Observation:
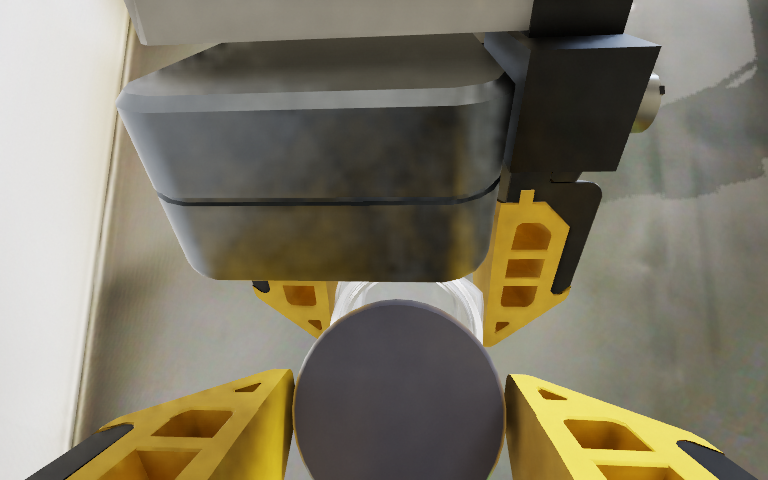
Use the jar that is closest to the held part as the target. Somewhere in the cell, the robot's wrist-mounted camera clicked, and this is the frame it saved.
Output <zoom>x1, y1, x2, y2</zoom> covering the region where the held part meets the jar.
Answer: <zoom>190, 120, 550, 480</zoom>
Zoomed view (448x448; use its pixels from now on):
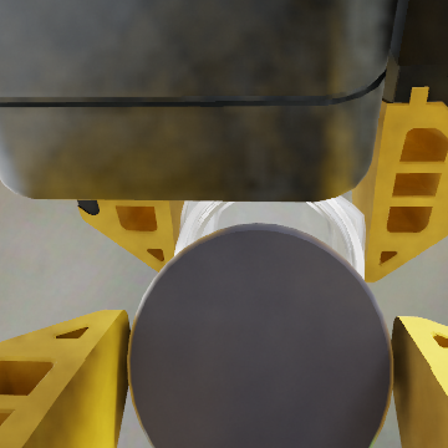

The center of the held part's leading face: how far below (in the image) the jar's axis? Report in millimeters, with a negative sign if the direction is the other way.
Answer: 15

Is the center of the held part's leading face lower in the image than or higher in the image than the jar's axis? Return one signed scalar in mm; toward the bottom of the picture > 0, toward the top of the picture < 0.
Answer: 15

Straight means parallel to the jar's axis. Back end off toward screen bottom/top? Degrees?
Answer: Toward screen top, 3°

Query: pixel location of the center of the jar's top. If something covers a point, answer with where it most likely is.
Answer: (267, 267)

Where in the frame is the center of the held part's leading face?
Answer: (259, 349)

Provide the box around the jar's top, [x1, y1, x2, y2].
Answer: [172, 172, 364, 369]

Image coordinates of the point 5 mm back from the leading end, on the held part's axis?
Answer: (258, 354)

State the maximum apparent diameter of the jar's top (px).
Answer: 198

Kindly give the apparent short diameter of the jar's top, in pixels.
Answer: 189

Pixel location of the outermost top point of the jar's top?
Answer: (266, 170)

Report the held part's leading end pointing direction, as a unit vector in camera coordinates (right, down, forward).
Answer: [0.07, 0.20, 0.98]

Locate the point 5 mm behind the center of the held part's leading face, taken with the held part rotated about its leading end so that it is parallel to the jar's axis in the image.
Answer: (258, 356)

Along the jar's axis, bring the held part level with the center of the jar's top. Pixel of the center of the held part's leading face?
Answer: (260, 336)

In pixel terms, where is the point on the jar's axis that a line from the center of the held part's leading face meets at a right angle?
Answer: (266, 272)
